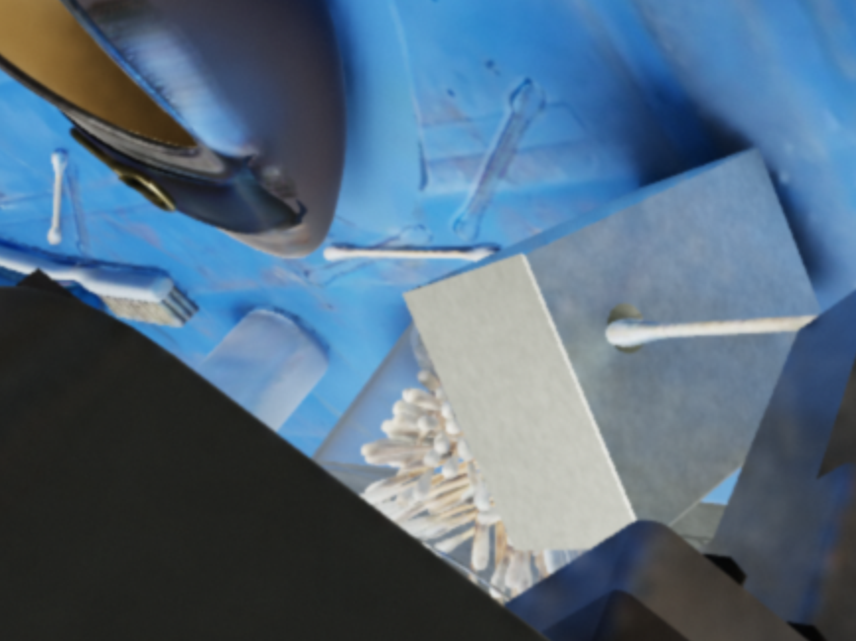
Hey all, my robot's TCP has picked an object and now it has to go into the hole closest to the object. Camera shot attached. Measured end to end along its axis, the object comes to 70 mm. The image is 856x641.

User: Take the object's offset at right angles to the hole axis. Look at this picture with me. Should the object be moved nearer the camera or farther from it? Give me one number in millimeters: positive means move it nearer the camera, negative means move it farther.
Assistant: -5.1 mm
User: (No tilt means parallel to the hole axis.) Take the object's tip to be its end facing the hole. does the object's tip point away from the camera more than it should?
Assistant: yes
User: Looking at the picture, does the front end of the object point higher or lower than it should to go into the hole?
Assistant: higher
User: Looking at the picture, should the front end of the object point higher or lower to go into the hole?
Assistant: lower
